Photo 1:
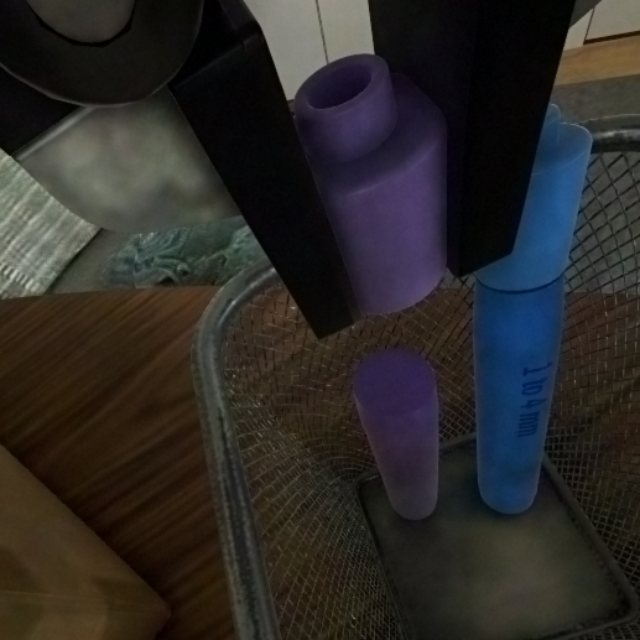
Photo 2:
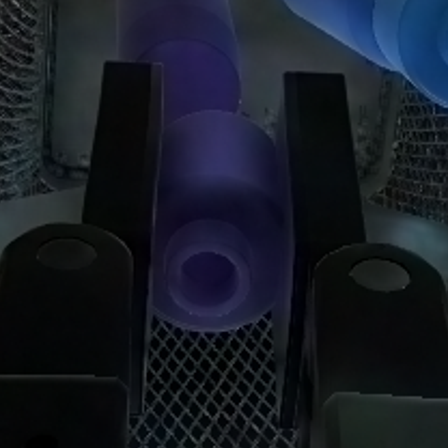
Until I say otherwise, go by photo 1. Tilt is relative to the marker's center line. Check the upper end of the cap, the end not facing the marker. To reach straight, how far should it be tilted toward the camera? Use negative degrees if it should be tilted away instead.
-3°

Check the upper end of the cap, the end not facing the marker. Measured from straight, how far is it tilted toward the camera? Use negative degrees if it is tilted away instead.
3°

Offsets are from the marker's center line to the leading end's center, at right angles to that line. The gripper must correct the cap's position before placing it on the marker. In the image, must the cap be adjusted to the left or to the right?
To the left

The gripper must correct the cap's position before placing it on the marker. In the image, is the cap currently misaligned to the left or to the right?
To the right

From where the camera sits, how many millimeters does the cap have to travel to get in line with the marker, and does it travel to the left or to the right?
1.1 mm, to the left

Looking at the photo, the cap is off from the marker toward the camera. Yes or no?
No

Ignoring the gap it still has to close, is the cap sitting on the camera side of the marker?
No

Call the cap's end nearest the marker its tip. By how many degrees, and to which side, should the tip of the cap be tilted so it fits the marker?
5° to the left

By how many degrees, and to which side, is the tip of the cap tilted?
5° to the right
